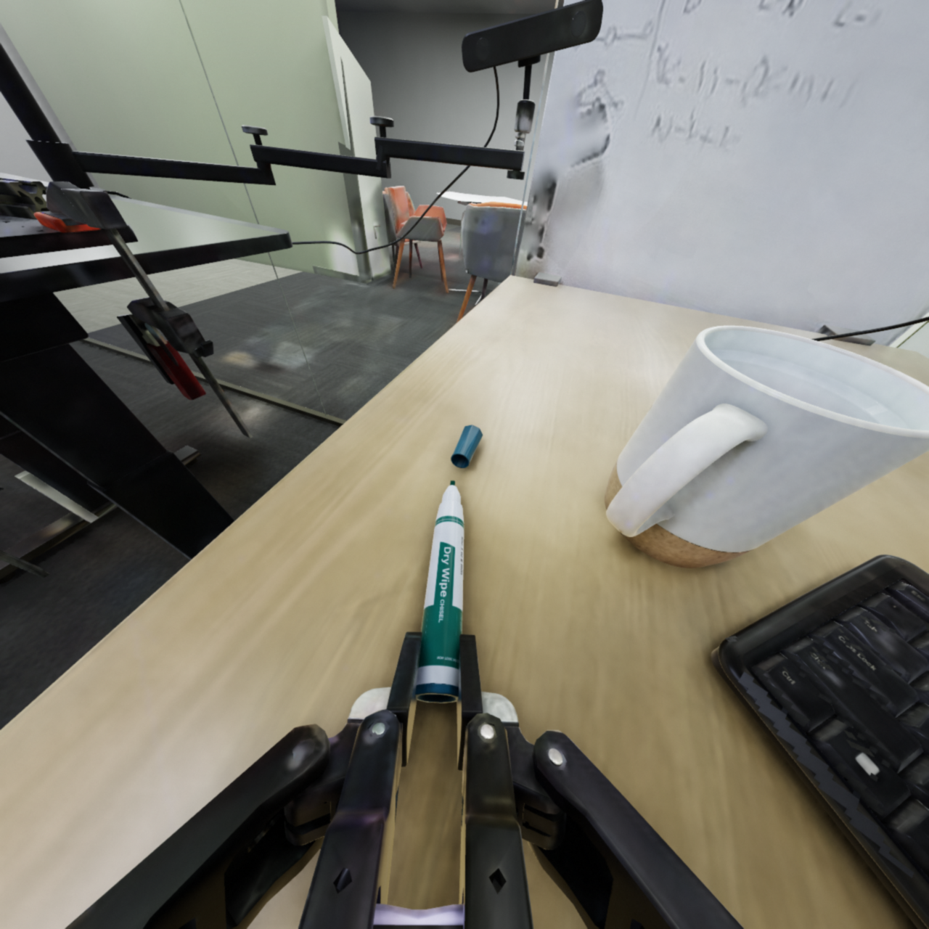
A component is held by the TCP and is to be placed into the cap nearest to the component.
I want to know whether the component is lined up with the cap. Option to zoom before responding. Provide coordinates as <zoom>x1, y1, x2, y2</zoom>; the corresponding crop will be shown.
<zoom>410, 440, 510, 540</zoom>
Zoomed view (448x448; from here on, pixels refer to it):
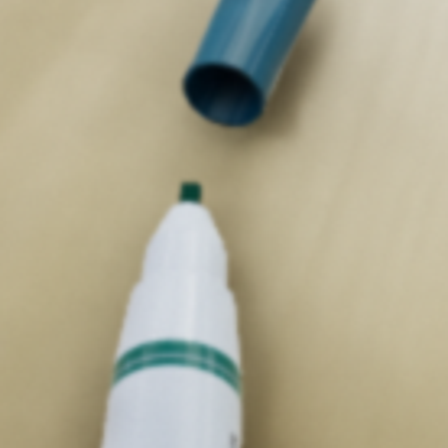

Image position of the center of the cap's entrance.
[223, 95]

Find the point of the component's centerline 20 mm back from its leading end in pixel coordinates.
[184, 283]

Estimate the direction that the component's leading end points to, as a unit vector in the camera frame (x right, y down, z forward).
[0.02, -0.67, 0.74]

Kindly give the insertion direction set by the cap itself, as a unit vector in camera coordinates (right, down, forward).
[0.29, -0.67, 0.69]

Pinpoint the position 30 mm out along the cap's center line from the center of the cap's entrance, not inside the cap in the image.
[163, 227]

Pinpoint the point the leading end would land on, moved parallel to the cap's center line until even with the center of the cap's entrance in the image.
[224, 111]

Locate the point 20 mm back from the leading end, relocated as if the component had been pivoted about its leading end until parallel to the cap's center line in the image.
[148, 281]

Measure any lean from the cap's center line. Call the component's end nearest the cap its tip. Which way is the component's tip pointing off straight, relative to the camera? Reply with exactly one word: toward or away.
away

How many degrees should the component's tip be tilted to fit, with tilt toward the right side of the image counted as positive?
14°

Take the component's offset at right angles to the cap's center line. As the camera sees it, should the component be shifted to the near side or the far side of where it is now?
the near side

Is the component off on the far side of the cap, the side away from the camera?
Yes
